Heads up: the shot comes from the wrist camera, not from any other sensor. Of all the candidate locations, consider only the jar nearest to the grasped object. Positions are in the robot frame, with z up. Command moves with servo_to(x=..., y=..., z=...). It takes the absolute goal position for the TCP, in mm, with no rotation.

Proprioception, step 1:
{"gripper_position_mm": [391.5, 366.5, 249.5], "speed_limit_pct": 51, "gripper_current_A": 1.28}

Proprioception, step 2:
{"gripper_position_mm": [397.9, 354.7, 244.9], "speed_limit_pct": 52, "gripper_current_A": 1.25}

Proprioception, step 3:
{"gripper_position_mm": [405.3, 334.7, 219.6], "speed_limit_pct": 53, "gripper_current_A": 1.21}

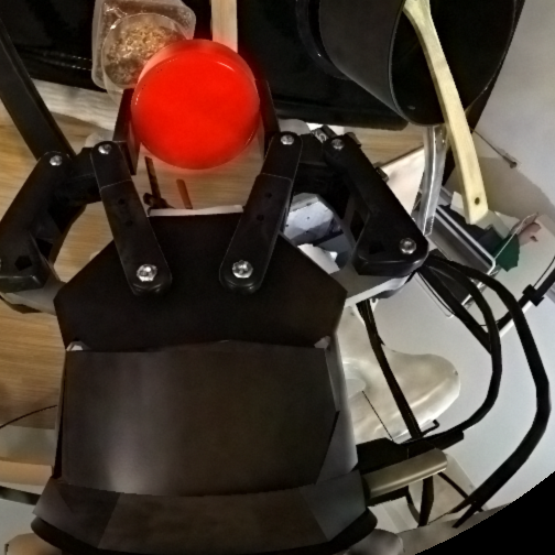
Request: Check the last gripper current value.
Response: 1.21 A

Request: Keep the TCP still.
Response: servo_to(x=405.3, y=334.7, z=219.6)

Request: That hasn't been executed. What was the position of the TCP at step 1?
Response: [391.5, 366.5, 249.5]

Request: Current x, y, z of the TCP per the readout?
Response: [405.3, 334.7, 219.6]
